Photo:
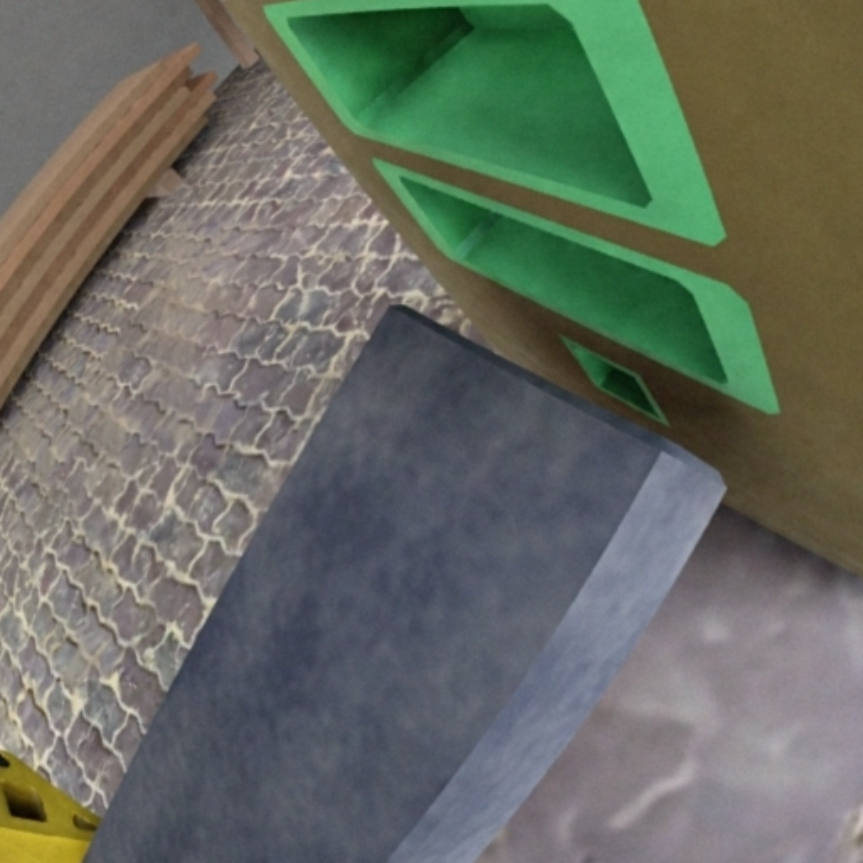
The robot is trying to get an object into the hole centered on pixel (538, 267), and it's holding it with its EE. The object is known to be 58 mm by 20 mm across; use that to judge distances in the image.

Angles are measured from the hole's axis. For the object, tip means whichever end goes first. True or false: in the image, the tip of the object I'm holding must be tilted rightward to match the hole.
True
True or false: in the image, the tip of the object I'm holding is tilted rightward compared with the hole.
False
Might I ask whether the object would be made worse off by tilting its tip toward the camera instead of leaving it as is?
Yes
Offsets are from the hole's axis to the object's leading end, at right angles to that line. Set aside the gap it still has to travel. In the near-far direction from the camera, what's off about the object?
It's too far from the camera.
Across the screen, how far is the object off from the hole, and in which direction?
10.8 mm to the right
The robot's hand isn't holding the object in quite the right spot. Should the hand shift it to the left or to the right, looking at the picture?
It should shift it to the left.
